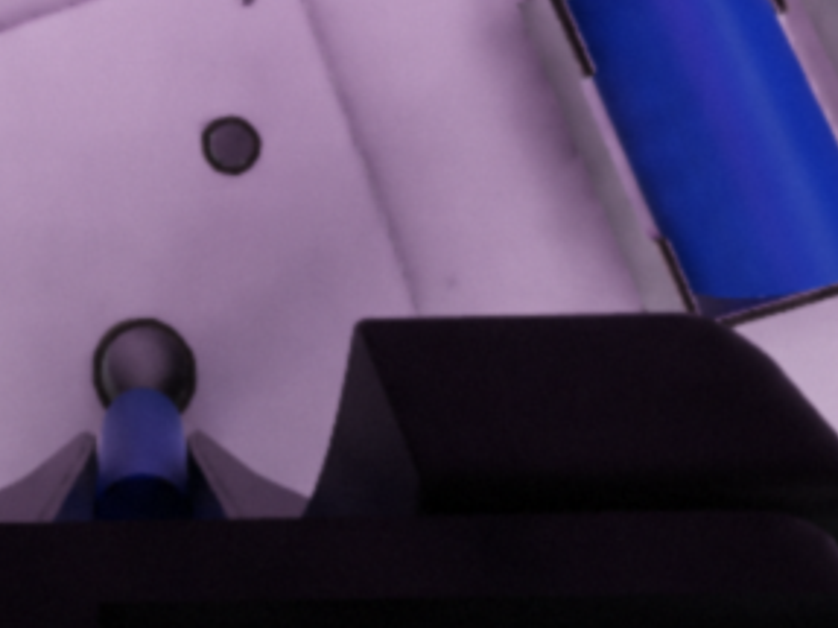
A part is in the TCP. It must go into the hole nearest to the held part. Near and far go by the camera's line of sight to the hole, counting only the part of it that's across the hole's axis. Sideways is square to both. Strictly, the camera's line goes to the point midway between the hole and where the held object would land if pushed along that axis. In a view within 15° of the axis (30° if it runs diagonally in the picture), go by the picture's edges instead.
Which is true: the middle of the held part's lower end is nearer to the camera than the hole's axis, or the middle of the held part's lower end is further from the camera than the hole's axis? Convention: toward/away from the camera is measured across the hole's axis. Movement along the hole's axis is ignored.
further

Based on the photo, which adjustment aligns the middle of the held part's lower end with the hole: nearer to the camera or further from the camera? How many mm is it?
nearer, 8.4 mm

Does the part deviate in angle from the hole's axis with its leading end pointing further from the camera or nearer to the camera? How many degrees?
further, 6 degrees

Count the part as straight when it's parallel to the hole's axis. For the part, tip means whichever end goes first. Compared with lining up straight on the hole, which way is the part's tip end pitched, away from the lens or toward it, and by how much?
Away from the lens, 6°

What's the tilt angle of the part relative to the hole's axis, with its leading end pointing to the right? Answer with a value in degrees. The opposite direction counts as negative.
-6
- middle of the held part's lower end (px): (142, 430)
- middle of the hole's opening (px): (144, 373)
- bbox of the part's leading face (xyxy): [101, 386, 182, 474]
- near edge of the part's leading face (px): (156, 389)
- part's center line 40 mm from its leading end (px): (143, 511)
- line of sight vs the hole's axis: 18 degrees
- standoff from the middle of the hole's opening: 4.8 mm
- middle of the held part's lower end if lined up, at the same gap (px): (141, 381)
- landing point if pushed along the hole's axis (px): (145, 421)
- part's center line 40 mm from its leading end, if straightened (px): (109, 526)
